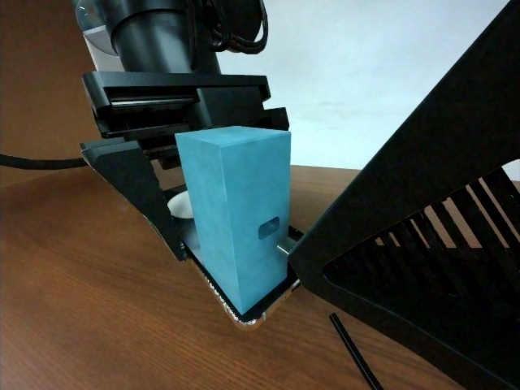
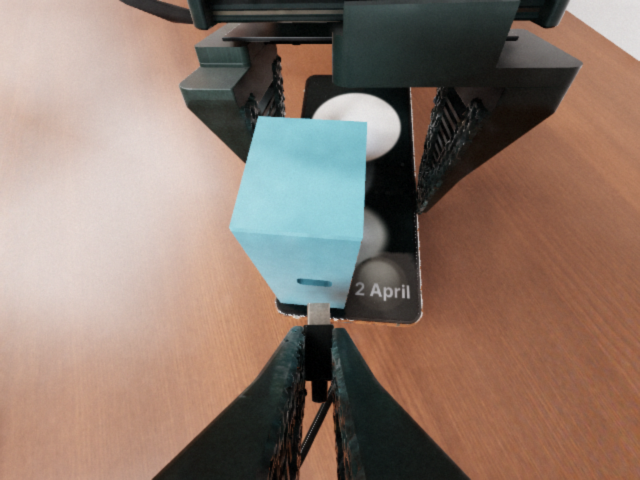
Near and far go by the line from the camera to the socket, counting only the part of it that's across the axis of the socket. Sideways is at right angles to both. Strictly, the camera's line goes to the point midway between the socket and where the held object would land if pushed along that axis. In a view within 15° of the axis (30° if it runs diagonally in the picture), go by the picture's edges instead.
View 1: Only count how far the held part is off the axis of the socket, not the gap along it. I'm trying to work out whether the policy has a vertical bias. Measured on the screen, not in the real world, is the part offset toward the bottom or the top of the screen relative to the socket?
Bottom
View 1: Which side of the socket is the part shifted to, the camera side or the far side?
The far side, 5 mm.
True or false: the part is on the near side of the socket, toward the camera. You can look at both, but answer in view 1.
False
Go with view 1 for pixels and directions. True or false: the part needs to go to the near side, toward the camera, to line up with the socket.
True
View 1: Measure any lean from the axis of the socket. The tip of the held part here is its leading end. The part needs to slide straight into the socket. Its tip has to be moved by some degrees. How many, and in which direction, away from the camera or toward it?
9 degrees, away from the camera.
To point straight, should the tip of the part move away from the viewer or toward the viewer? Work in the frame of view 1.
away
